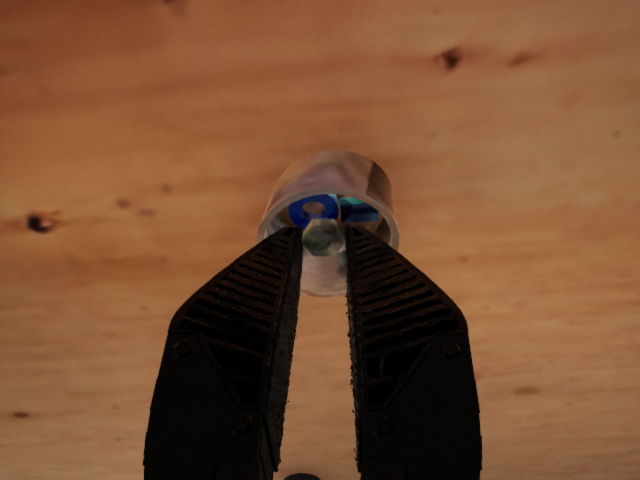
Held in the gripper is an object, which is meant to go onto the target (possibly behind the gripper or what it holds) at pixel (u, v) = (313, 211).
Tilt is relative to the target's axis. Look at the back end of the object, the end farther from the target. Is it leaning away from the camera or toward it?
Away
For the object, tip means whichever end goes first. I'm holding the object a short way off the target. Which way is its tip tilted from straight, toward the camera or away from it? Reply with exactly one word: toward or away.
toward
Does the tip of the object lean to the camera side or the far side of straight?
It leans to the camera side, by 5°.
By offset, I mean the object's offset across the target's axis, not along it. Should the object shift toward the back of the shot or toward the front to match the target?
Toward the front
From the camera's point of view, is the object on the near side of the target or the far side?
The far side.
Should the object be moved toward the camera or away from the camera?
toward the camera
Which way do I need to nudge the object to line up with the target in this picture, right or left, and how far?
Left, 3.3 mm
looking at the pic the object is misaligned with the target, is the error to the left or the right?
to the right
